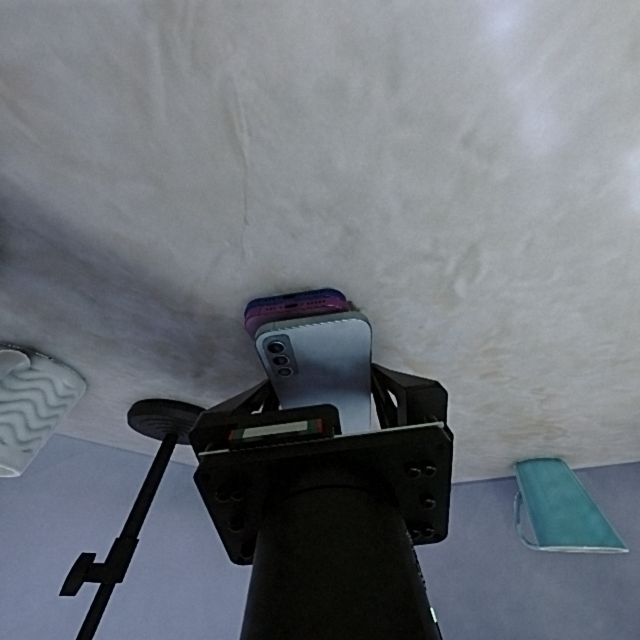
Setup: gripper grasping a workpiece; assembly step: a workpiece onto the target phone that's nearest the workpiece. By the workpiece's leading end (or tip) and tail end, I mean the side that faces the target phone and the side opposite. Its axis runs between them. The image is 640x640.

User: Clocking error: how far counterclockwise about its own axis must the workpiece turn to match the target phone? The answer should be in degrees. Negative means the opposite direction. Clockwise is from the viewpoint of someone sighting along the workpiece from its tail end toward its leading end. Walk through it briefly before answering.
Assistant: Across its leading end, its midline runs from [279, 392] to [369, 380]
Matched to the target phone, that would run from [280, 395] to [369, 378]
So it's rolled about 6° clockwise
=> 6
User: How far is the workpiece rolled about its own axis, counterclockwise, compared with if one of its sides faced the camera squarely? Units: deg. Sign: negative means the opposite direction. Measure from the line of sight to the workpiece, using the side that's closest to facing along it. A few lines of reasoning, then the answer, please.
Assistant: Across its leading end, its midline runs from [279, 392] to [369, 380]
Square to the camera, that would run from [278, 391] to [369, 382]
So it's rolled about 4° counterclockwise
=> 4
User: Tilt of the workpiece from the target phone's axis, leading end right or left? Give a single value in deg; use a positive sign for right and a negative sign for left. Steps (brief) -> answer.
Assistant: Leading end at [323, 386]
10 mm back along its center line: [324, 398]
If it were straight, that would be at [323, 398]
The difference has a component of 1.4 px right
At about 1.32 px/mm, that's 1.4 / 1.32 = 1.1 mm
Its tail end leans asin(1.1 / 10) = 6° that way, so its leading end points left
=> -6
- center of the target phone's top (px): [317, 374]
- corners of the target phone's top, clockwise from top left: [236, 317], [347, 302], [369, 410], [300, 413]
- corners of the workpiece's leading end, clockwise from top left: [250, 324], [369, 307], [368, 425], [296, 434]
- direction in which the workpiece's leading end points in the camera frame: [-0.07, -0.65, 0.75]
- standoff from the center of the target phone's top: 11.7 mm
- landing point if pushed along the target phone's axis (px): [324, 373]
